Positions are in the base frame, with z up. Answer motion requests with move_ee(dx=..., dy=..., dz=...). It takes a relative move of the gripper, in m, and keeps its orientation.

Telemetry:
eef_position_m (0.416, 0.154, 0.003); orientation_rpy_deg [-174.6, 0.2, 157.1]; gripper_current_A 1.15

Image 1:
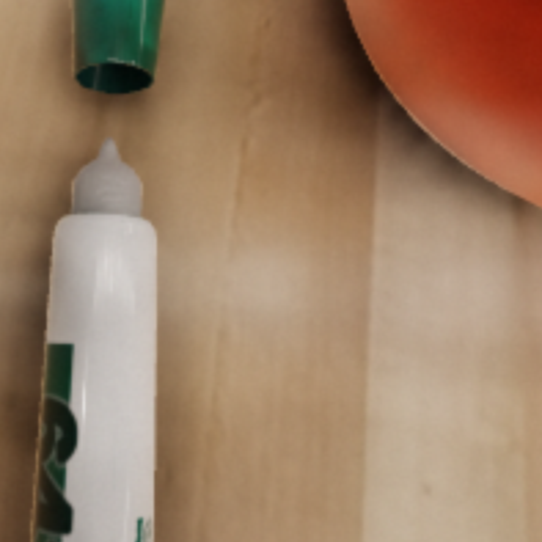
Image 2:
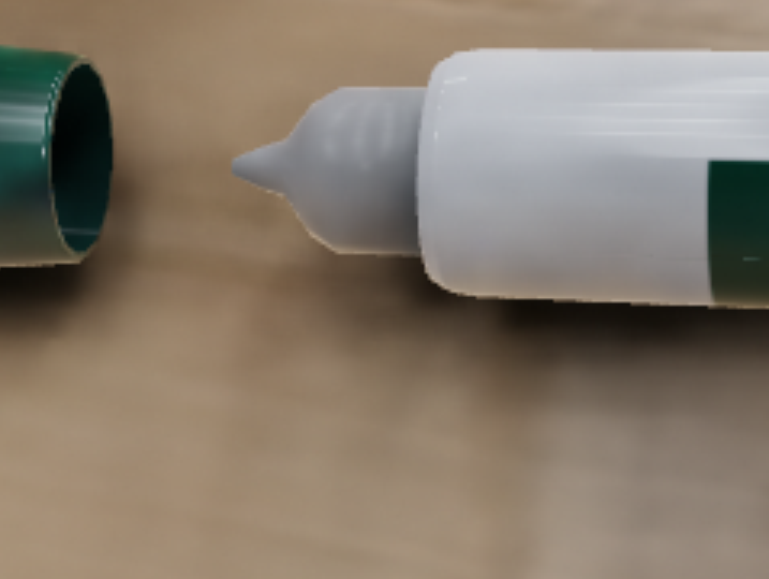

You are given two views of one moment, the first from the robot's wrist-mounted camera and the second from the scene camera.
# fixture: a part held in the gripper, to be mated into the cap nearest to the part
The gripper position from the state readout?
(0.416, 0.154, 0.003)
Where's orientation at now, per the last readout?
[-174.6, 0.2, 157.1]
